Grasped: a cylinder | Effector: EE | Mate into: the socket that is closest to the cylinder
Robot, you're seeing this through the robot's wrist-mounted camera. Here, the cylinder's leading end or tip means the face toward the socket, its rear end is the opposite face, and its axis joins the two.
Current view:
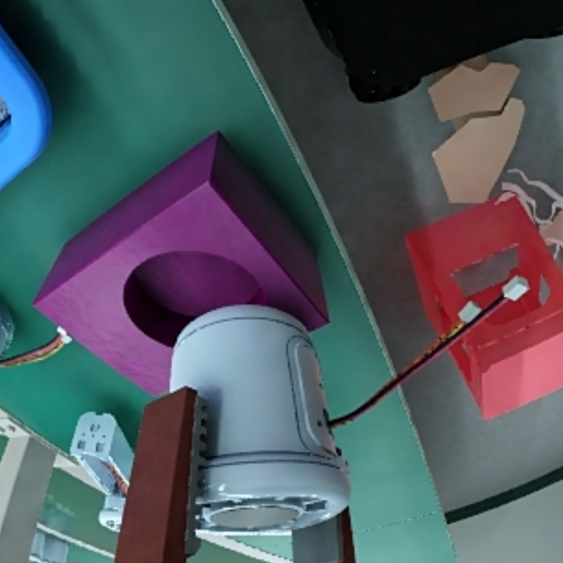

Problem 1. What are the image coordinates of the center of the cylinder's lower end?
(243, 346)
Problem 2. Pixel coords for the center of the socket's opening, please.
(193, 307)
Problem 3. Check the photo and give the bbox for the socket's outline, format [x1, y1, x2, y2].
[122, 250, 266, 352]
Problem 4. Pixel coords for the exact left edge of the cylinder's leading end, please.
(177, 344)
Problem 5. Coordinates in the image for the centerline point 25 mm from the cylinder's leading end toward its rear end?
(247, 405)
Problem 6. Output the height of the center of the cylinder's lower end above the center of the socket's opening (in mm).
8.0
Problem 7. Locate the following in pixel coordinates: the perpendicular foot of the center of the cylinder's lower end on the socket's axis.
(191, 323)
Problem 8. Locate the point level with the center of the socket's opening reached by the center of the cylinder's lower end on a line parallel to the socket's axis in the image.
(243, 330)
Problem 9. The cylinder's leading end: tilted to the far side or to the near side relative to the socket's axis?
near side
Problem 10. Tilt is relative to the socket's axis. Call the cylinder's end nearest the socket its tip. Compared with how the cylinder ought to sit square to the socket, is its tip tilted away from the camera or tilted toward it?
Toward it
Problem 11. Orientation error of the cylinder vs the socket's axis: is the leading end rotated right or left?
left
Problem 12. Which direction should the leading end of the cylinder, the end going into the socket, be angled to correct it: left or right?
right
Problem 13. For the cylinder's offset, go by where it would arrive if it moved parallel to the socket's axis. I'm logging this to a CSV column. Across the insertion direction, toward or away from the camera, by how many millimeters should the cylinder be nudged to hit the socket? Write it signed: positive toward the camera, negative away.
10.5
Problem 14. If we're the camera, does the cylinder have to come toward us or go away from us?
toward us
